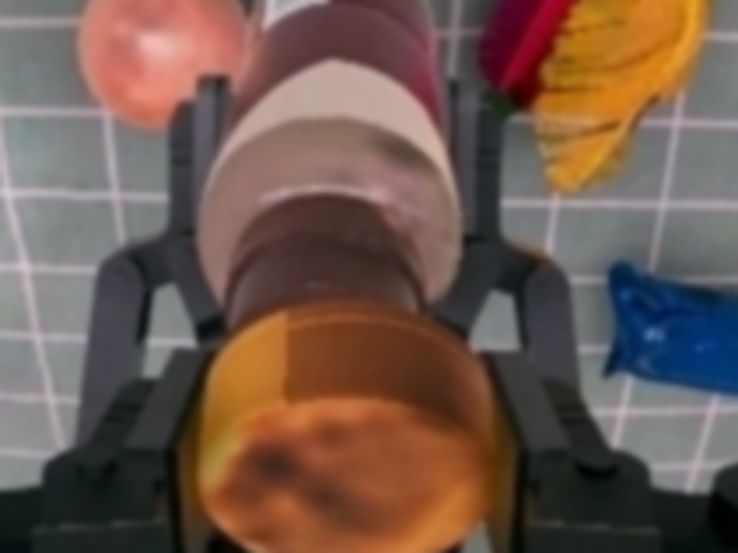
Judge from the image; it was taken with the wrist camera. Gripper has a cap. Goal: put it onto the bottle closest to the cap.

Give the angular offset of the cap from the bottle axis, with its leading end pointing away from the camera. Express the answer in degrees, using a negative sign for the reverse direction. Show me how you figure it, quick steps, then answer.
Leading end at [348, 404]
10 mm back along its center line: [348, 460]
If it were straight, that would be at [347, 453]
The difference has a component of 6.5 px further from the camera
At about 5.38 px/mm, that's 6.5 / 5.38 = 1.2 mm
Its tail end leans asin(1.2 / 10) = 7° that way, so its leading end points nearer to the camera
=> -7

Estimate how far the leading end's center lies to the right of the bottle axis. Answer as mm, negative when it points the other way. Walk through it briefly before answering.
Leading end at [348, 404], bottle at [321, 365]
Gap along the axis ≈ 32.8 mm
Pushed straight on, it lands at [349, 273]
Its miss has a component of 25.1 px to the right
Scale that way ≈ 5.86 px/mm
Offset = 25.1 / 5.86 = 4.3 mm
=> 4.3

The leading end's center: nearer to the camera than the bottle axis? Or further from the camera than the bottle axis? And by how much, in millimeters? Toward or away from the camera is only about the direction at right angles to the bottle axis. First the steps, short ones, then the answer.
Leading end at [348, 404], bottle at [321, 365]
Gap along the axis ≈ 32.8 mm
Pushed straight on, it lands at [349, 273]
Its miss has a component of 92.5 px nearer to the camera
Scale that way ≈ 4.69 px/mm
Offset = 92.5 / 4.69 = 19.7 mm
=> nearer, 19.7 mm
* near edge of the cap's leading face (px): [352, 299]
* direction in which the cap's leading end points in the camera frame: [-0.01, -0.56, 0.83]
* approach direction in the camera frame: [0.00, -0.46, 0.89]
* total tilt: 7°
